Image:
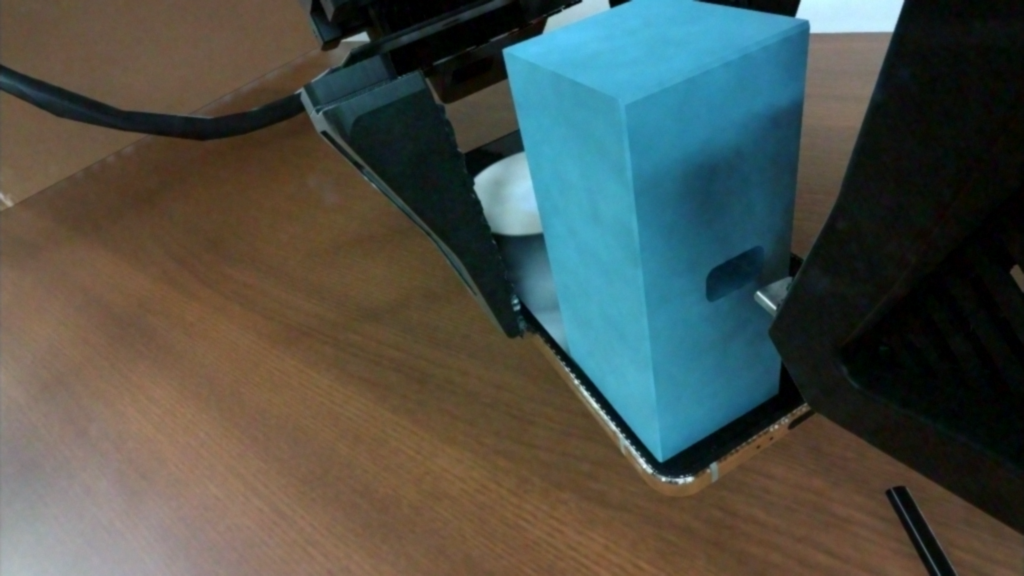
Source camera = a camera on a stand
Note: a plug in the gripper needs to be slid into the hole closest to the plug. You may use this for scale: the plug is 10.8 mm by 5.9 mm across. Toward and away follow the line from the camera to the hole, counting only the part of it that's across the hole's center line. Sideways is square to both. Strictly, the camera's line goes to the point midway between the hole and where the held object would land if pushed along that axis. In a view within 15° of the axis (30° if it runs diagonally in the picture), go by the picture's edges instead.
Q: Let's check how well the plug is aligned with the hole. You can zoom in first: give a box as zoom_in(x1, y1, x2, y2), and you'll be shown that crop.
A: zoom_in(670, 170, 840, 340)
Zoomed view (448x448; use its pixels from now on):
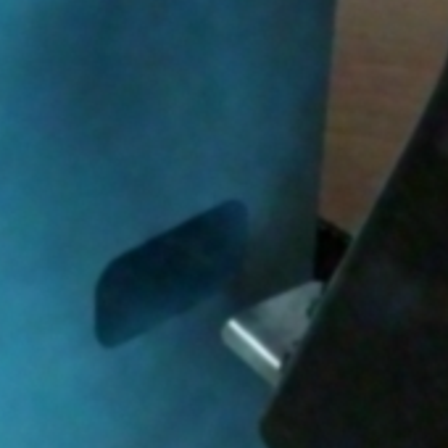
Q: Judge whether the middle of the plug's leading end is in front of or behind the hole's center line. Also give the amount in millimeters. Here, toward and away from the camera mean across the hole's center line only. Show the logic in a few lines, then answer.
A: Leading end at (269, 308), hole at (171, 274)
Gap along the axis ≈ 8.0 mm
Pushed straight in, it lands at (175, 248)
Its miss has a component of 12.1 px toward the viewer
Scale that way ≈ 9.25 px/mm
Offset = 12.1 / 9.25 = 1.3 mm
So: In front, 1.3 mm
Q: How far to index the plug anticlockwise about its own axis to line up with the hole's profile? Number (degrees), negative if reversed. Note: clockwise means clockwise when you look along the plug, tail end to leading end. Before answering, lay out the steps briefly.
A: Across its leading end, its midline runs from (262, 322) to (276, 293)
Matched to the hole, that would run from (265, 321) to (273, 294)
So it's rolled about 10° clockwise
So: 10
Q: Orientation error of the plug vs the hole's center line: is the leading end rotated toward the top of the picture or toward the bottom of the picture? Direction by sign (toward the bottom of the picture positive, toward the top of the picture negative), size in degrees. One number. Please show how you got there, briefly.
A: Leading end at (269, 308)
10 mm back along its center line: (399, 418)
If it were straight, that would be at (405, 394)
The difference has a component of 23.6 px toward the bottom of the picture
At about 18.26 px/mm, that's 23.6 / 18.26 = 1.3 mm
Its tail end leans asin(1.3 / 10) = 7° that way, so its leading end points toward the top of the picture
So: -7
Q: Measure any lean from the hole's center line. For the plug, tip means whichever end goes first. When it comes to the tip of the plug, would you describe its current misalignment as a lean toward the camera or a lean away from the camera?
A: Toward
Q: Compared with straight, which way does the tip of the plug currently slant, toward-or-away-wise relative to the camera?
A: Toward the camera
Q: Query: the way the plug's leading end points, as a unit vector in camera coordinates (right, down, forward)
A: [-0.47, -0.63, 0.62]
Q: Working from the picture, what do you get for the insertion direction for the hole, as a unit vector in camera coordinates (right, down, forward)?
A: [-0.42, -0.49, 0.77]
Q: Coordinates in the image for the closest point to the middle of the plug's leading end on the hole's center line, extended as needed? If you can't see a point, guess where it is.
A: (264, 334)
